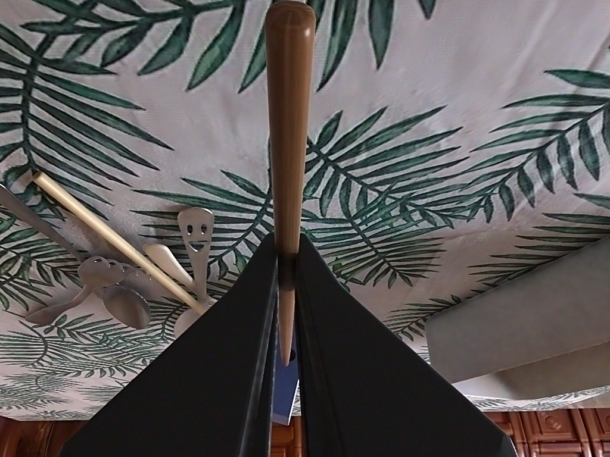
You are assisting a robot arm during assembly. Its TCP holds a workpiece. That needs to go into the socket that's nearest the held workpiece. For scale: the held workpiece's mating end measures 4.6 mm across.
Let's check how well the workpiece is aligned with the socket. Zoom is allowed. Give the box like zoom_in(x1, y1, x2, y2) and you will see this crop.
zoom_in(240, 320, 340, 420)
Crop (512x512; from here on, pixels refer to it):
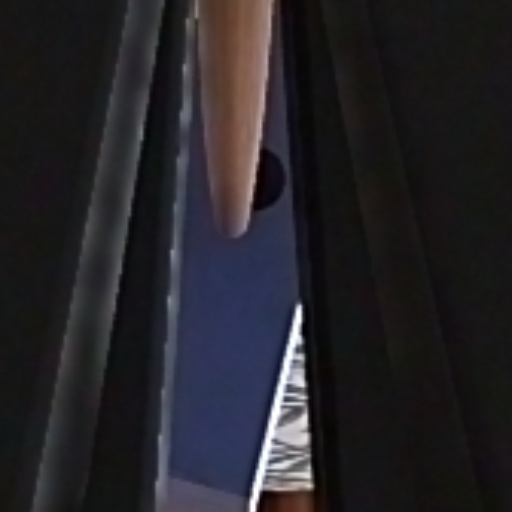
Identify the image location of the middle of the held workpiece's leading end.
[231, 222]
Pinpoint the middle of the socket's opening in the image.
[253, 178]
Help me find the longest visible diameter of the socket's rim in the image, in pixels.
66 px
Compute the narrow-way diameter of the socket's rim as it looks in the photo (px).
65 px
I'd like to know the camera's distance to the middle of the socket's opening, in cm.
25.8 cm
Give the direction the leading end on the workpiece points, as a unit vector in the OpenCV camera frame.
[-0.04, 0.46, 0.89]
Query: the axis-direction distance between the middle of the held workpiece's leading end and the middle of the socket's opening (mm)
4.9 mm
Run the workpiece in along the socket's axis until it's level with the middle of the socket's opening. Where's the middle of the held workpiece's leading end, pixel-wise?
[231, 233]
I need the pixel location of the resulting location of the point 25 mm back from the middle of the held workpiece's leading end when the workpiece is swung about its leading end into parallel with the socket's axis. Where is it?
[233, 159]
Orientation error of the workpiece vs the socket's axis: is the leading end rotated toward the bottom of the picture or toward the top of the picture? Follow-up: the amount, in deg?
up, 4.7 deg
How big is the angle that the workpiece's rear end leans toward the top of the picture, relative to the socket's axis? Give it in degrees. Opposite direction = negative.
-4.7
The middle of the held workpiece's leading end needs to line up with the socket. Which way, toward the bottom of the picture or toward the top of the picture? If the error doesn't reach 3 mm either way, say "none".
up
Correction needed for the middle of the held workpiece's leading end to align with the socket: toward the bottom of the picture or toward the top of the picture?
up
